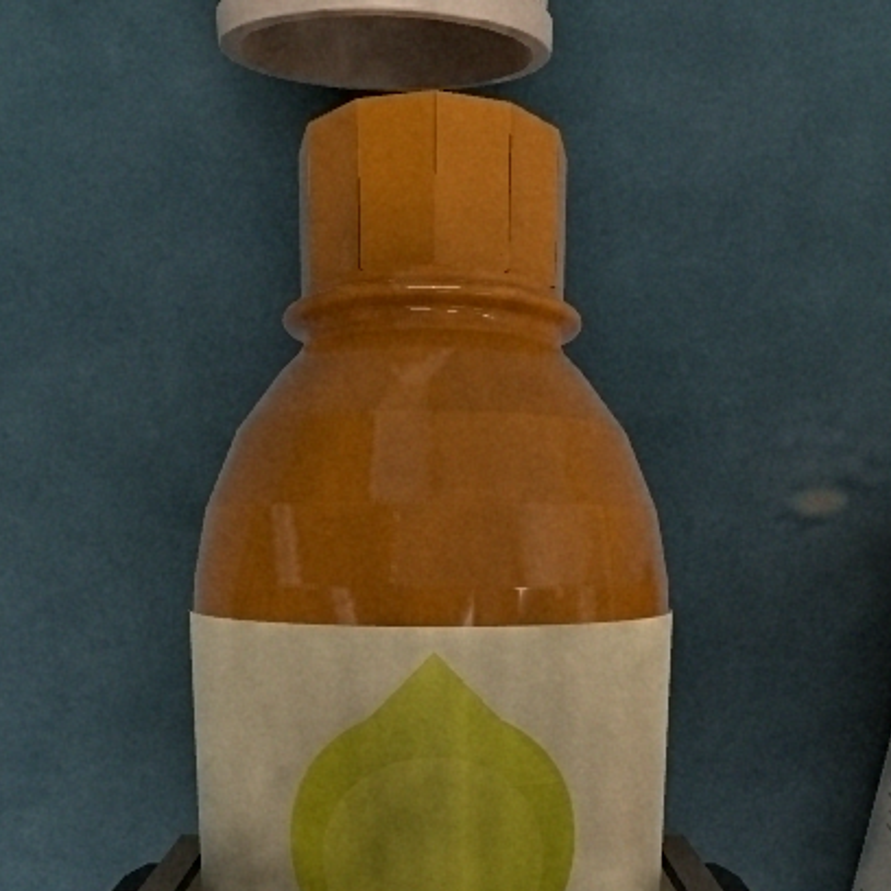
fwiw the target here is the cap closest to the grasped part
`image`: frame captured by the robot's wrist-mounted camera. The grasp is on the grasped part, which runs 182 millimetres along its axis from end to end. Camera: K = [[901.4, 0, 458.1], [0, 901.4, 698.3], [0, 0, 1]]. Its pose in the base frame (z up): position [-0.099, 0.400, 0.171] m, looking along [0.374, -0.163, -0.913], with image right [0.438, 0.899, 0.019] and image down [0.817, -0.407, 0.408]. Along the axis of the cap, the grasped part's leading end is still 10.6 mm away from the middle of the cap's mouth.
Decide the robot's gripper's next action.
Tilt the grasped part's tail end 14 deg further from the camera, pivoting on its leading end. Shift the grasped part 5.9 mm to the left and 1.4 mm nearer to the camera. Then push it straight in.
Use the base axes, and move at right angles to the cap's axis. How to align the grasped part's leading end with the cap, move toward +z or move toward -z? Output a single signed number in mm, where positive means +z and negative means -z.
1.6
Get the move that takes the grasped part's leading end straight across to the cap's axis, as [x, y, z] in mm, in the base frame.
[-2.6, -5.2, 1.6]
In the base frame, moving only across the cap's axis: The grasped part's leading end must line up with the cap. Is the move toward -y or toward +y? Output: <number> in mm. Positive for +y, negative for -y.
-5.2
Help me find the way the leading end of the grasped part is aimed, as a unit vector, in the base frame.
[-0.87, 0.43, -0.25]
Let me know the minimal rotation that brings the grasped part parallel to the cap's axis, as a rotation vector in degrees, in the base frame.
[6, 13, 0]
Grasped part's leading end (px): (433, 156)
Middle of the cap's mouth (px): (386, 57)
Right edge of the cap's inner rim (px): (533, 60)
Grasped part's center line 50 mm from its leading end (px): (433, 538)
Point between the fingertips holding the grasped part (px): (433, 888)
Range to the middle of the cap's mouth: 14.0 cm
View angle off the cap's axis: 79 deg
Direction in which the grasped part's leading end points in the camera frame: [0.00, -0.99, -0.17]
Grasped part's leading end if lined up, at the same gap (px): (388, 154)
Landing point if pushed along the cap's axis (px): (433, 60)
